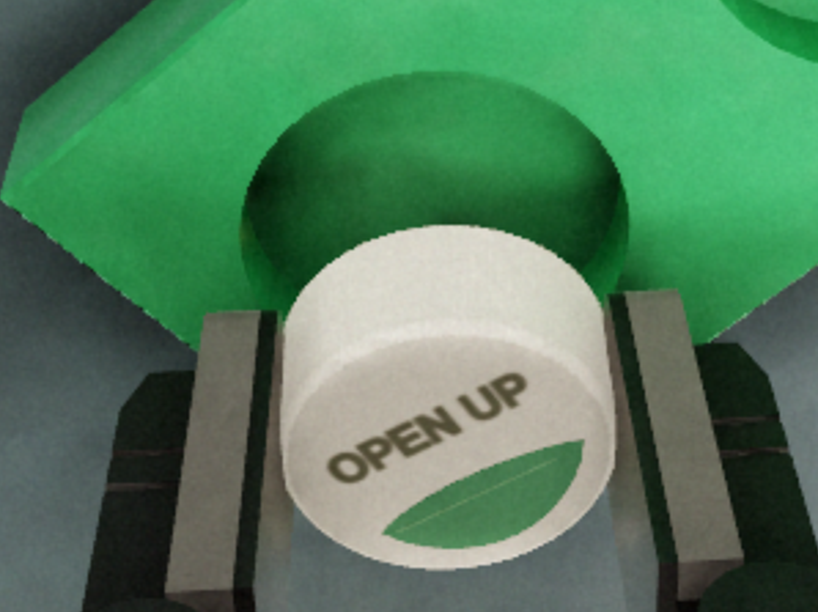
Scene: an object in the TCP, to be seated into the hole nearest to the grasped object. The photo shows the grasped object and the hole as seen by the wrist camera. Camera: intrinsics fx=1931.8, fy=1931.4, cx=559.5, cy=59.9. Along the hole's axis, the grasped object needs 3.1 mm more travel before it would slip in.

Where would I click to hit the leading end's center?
[445, 352]
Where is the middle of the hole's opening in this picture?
[436, 237]
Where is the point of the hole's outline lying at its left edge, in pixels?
[240, 249]
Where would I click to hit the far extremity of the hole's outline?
[444, 388]
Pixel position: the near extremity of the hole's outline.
[427, 71]
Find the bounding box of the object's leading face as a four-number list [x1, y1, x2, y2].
[280, 223, 607, 469]
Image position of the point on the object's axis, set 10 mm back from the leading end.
[448, 426]
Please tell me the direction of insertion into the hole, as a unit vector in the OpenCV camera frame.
[-0.08, -0.51, 0.86]
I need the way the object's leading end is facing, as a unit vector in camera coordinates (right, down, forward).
[-0.08, -0.55, 0.83]
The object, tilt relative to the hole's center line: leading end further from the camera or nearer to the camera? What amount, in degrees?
3° nearer
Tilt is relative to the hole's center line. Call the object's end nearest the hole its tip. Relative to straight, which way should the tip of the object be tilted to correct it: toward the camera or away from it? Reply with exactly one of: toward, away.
away
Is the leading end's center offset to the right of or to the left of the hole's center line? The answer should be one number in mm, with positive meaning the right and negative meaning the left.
+0.3
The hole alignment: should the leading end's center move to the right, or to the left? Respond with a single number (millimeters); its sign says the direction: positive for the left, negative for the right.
+0.3
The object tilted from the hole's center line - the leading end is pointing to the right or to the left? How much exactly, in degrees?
0°
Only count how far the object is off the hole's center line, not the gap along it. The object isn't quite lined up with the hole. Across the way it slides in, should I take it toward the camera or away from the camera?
toward
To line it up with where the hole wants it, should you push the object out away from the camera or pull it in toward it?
Pull in
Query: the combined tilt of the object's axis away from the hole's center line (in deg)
3
